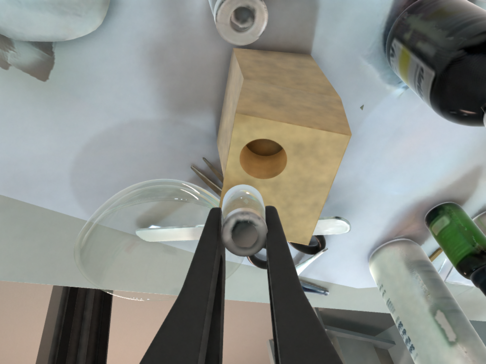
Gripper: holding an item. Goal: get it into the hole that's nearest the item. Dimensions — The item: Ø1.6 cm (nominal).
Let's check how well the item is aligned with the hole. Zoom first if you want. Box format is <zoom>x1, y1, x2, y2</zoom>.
<zoom>130, 70, 360, 300</zoom>
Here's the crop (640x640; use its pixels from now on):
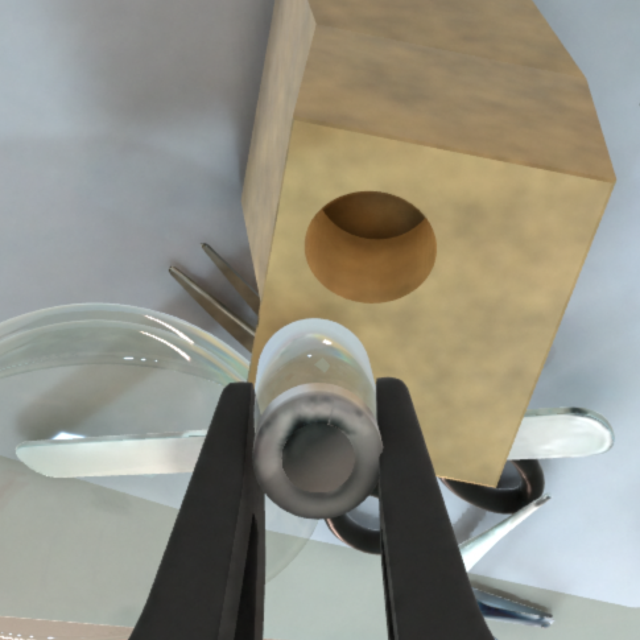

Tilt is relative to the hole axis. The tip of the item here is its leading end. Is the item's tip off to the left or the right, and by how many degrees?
The left, 4°

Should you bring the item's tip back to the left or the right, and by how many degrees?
The right, 4°

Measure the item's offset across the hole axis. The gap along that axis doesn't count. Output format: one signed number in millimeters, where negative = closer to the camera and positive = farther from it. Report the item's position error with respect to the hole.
2.7

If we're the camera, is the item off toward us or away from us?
away from us

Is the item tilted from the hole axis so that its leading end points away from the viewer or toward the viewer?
Away

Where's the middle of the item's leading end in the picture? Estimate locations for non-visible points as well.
[314, 373]

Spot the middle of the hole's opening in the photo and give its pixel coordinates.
[370, 249]

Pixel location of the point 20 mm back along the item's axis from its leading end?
[316, 418]

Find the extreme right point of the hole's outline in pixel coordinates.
[436, 257]

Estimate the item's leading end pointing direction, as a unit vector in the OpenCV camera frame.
[-0.01, -0.22, 0.98]

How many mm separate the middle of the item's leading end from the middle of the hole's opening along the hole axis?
30.0 mm

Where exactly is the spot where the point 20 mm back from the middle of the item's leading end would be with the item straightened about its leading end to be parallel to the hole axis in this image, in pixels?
[299, 473]

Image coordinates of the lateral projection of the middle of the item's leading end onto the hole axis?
[359, 364]

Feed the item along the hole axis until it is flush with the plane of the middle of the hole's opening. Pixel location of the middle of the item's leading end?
[330, 258]

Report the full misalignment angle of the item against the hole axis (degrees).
24
